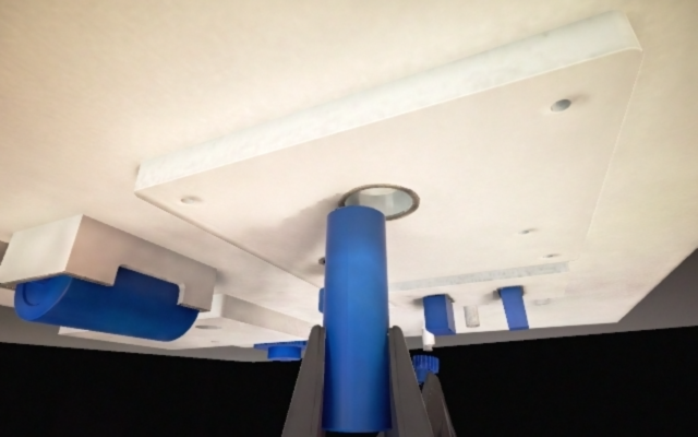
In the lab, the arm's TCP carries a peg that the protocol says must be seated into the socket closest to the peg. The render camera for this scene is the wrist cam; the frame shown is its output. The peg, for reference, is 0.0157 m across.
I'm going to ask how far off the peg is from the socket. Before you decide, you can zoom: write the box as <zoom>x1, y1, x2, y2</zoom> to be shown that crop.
<zoom>240, 60, 550, 370</zoom>
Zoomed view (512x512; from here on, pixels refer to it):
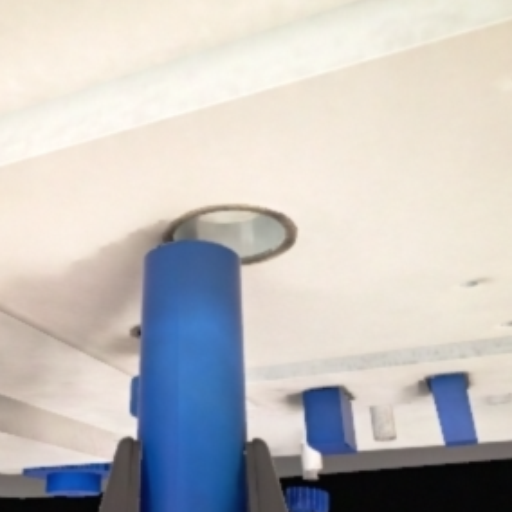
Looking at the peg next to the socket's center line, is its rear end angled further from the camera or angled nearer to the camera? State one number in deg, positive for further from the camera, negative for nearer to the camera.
1
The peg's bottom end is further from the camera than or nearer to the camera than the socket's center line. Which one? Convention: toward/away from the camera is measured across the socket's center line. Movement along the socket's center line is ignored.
Nearer
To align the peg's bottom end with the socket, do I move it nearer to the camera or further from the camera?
Further
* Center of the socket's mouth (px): (229, 238)
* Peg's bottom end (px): (191, 260)
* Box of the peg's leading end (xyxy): [143, 238, 240, 279]
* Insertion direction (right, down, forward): [0.00, -0.90, 0.43]
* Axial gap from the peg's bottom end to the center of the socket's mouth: 5 mm
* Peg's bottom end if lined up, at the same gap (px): (230, 264)
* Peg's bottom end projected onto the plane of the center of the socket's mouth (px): (191, 233)
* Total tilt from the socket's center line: 1 degree
